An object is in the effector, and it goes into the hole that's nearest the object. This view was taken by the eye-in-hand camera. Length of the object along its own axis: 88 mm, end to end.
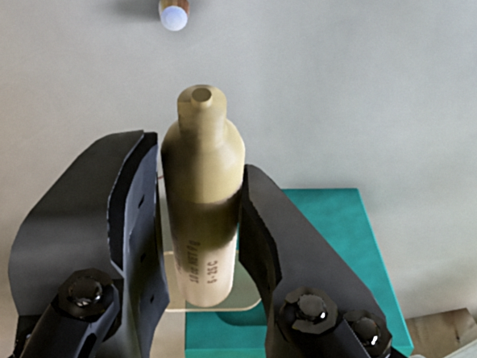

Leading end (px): (204, 281)
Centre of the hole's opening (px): (271, 295)
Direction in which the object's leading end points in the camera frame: [0.02, 0.58, 0.81]
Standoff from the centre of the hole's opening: 1.27 cm
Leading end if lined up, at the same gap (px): (274, 274)
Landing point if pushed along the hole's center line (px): (205, 302)
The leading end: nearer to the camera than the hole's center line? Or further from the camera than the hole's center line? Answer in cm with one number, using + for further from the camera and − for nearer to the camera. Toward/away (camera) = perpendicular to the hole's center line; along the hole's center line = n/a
-0.53
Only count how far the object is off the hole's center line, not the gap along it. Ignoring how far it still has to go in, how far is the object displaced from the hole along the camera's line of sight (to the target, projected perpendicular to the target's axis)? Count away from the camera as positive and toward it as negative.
-5.3 mm
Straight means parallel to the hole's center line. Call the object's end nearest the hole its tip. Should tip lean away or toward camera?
toward
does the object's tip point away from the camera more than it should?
yes
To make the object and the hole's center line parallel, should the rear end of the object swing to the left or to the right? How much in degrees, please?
Left, 1.4 degrees
